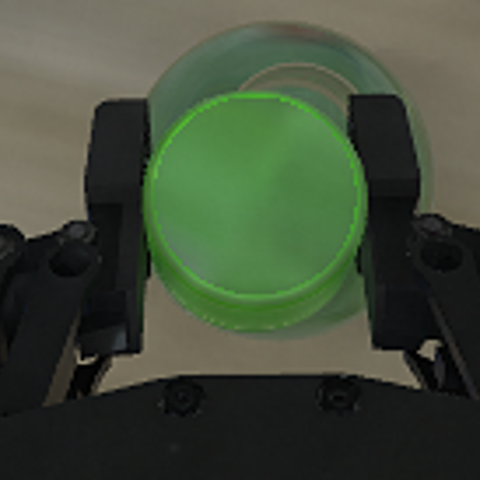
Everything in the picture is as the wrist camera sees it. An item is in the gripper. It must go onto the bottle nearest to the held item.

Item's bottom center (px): (251, 224)
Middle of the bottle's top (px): (297, 137)
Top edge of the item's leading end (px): (250, 123)
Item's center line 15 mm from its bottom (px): (251, 196)
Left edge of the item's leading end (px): (146, 225)
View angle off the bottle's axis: 9°
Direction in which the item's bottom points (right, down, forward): [0.05, 0.45, 0.89]
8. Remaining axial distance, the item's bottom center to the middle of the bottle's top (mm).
Hard to tell from nearly end-on: probably 11 to 32 mm. A look from the side would help.
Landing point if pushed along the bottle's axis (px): (250, 233)
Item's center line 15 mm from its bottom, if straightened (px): (253, 214)
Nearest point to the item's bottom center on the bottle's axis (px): (304, 119)
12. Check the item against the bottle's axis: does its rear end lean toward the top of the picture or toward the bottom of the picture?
Up
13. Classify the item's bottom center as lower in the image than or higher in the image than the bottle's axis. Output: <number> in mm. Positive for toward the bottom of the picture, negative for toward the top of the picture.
15.1
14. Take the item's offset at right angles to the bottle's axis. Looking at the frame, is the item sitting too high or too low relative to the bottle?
Too low
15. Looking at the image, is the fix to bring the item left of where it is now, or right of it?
The fix is to bring it right.
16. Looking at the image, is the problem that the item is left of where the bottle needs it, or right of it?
It's left of it.
